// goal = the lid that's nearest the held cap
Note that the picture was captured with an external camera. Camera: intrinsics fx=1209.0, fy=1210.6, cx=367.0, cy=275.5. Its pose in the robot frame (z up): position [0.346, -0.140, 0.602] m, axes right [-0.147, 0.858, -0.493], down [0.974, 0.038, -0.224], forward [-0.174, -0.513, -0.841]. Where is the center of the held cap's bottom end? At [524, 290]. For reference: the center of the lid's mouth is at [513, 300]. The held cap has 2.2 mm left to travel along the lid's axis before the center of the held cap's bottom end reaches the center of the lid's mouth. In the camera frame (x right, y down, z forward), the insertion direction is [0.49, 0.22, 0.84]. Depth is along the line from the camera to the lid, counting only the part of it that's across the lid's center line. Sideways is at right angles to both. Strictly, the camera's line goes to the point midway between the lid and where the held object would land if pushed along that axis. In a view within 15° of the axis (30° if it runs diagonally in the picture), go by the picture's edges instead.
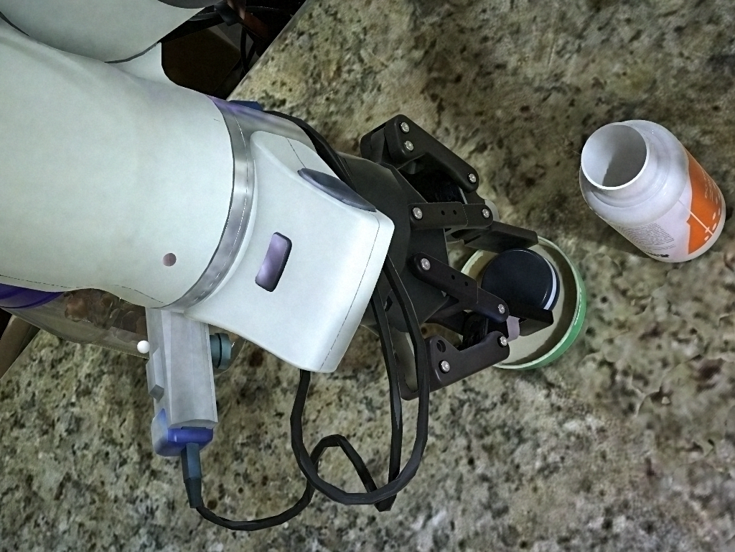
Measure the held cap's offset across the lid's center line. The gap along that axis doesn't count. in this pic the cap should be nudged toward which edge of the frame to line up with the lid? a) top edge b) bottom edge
b
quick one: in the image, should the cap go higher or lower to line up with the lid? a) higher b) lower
b
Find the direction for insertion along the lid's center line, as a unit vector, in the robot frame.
[0.00, 0.00, -1.00]
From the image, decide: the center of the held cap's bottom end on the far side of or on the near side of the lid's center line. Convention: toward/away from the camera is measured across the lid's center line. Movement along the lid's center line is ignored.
near side
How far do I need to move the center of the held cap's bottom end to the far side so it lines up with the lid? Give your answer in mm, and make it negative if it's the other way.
+4.1
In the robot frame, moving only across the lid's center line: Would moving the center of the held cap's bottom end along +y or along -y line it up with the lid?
-y
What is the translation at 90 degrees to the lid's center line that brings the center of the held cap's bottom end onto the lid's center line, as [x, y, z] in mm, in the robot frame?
[5.2, -6.7, 0.0]
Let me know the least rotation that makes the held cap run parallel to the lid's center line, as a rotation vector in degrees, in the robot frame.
[-1, 1, 0]
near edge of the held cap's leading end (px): [555, 306]
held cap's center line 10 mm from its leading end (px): [517, 285]
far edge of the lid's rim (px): [462, 272]
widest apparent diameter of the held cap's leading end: 76 px
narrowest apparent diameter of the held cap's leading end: 68 px
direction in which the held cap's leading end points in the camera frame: [0.51, 0.23, 0.83]
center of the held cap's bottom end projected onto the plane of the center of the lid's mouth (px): [526, 291]
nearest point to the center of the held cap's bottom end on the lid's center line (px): [512, 299]
